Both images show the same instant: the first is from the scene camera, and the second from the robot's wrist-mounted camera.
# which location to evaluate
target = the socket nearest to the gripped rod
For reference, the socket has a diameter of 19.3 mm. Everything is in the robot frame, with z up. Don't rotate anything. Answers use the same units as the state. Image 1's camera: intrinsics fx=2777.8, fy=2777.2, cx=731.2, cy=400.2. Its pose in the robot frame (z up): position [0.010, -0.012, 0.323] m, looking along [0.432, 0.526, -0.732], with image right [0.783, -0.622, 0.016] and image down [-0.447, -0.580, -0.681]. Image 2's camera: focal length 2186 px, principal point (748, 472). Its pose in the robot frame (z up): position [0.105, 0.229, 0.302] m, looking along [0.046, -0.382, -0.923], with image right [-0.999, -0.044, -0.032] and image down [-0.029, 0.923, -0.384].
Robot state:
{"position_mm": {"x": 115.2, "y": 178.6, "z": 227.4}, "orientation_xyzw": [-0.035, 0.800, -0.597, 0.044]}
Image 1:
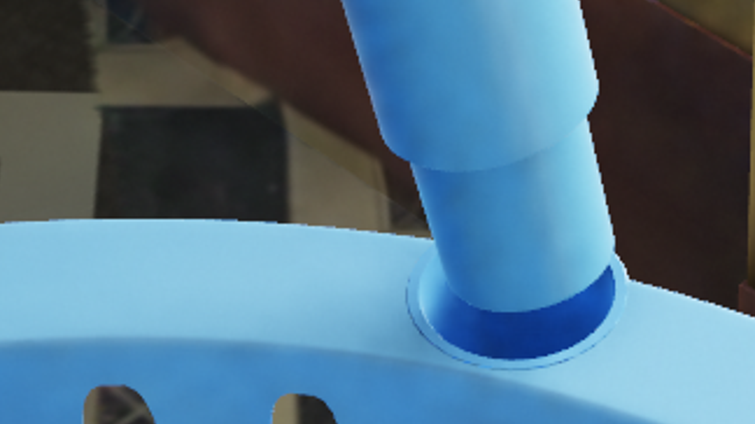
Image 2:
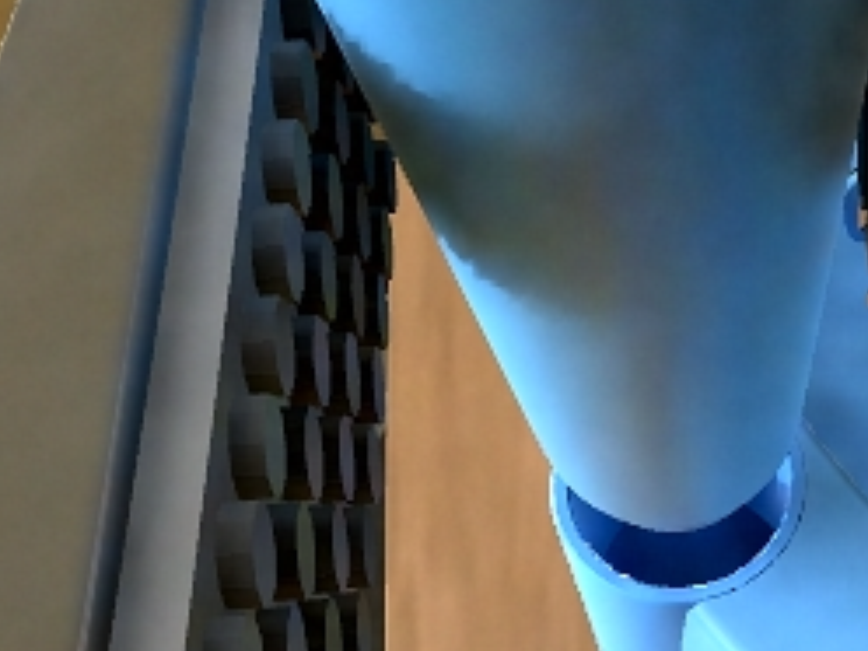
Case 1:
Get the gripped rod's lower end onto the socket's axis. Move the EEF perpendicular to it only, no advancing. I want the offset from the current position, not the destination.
{"x": -0.4, "y": 2.3, "z": 0.0}
